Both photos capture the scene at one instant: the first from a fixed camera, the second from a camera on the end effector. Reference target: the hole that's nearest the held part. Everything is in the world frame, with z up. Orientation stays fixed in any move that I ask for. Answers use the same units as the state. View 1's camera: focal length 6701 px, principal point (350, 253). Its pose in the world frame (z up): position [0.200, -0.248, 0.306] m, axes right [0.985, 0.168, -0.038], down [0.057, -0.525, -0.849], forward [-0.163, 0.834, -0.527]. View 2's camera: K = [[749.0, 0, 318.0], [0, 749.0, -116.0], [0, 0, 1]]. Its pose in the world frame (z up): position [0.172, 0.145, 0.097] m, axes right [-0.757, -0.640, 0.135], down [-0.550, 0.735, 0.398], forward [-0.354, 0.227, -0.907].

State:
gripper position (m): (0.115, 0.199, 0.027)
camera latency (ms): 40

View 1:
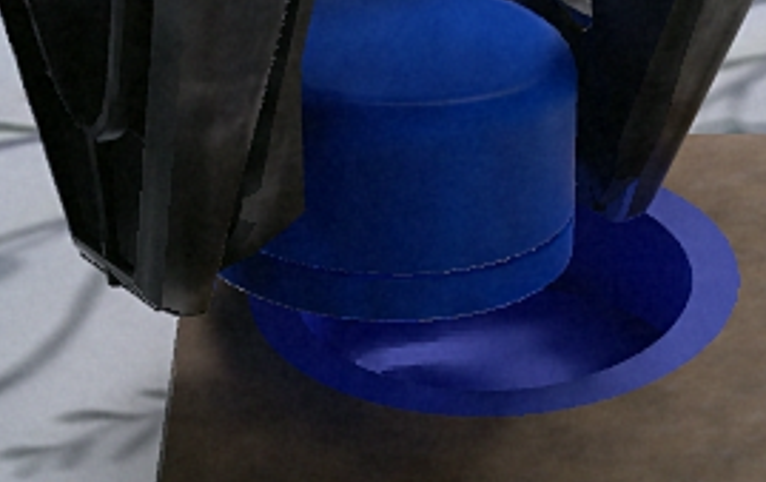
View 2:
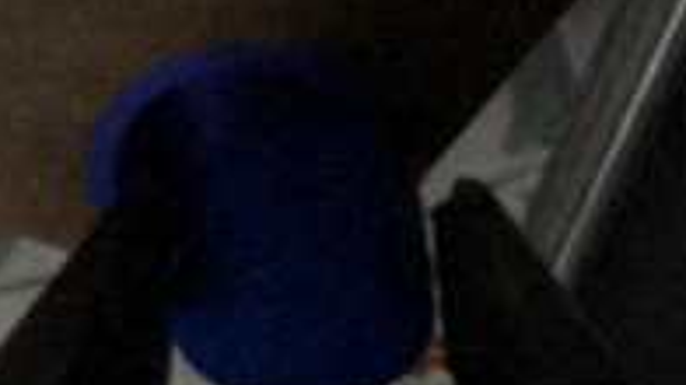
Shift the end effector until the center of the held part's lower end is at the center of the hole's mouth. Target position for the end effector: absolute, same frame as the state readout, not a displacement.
(0.123, 0.202, 0.022)
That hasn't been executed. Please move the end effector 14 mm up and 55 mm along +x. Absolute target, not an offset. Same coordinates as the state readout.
(0.170, 0.199, 0.041)
